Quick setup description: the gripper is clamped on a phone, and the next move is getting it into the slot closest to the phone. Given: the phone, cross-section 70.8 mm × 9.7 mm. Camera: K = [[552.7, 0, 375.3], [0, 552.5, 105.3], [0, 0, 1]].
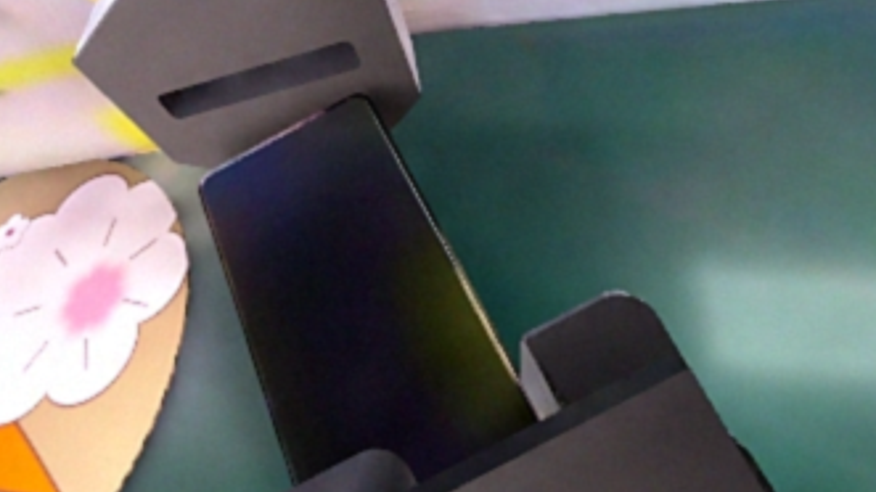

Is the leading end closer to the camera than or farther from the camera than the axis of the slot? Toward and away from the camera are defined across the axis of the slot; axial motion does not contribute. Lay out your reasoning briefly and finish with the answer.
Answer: Leading end at [282, 136], slot at [257, 82]
Gap along the axis ≈ 11.7 mm
Pushed straight in, it lands at [283, 113]
Its miss has a component of 29.3 px farther from the camera
Scale that way ≈ 1.83 px/mm
Offset = 29.3 / 1.83 = 16.0 mm
Answer: Farther
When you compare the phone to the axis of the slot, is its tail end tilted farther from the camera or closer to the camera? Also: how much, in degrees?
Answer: Farther, 7°
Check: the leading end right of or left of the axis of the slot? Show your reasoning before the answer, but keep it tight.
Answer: Leading end at [282, 136], slot at [257, 82]
Gap along the axis ≈ 11.7 mm
Pushed straight in, it lands at [283, 113]
Its miss has a component of 27.6 px right
Scale that way ≈ 2.74 px/mm
Offset = 27.6 / 2.74 = 10.1 mm
Answer: Right
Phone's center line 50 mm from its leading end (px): [335, 259]
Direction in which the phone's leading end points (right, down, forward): [-0.42, -0.78, 0.47]
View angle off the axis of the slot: 46°
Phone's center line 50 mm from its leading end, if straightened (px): [277, 262]
